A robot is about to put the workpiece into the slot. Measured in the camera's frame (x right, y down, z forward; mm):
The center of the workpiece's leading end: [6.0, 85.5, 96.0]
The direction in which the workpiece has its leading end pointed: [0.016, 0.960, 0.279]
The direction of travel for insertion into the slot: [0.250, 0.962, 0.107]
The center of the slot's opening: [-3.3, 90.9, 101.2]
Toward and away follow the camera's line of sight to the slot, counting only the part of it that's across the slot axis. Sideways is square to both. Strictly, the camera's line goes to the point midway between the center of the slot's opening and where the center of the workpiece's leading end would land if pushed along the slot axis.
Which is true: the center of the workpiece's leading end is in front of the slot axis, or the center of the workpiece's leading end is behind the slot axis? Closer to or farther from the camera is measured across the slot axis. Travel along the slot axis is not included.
In front

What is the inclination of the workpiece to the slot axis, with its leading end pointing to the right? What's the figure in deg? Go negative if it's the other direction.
-10

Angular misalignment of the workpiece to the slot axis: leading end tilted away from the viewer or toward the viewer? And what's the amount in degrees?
13° away

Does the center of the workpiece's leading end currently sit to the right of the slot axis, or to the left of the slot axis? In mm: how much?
9.0 mm right
